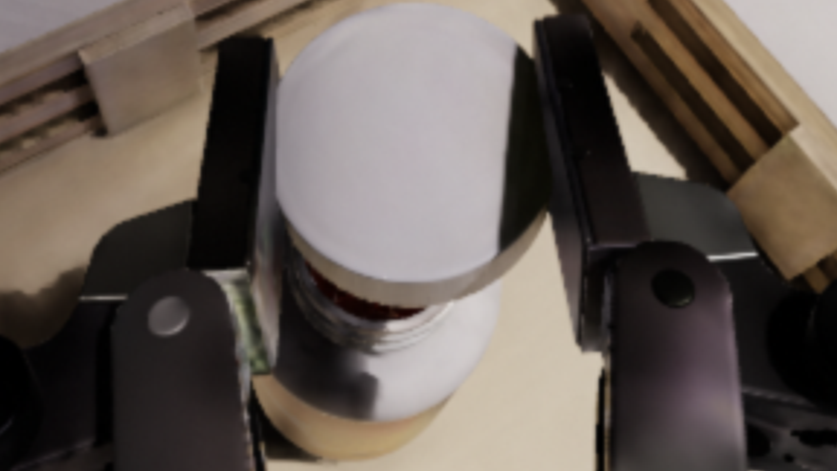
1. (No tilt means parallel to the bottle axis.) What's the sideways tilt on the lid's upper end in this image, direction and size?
Left, 8°
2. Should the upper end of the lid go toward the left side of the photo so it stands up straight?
No
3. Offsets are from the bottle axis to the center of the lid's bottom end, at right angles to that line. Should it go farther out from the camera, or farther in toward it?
Farther out from the camera, 6.5 mm.
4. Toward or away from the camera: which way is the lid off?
Toward the camera
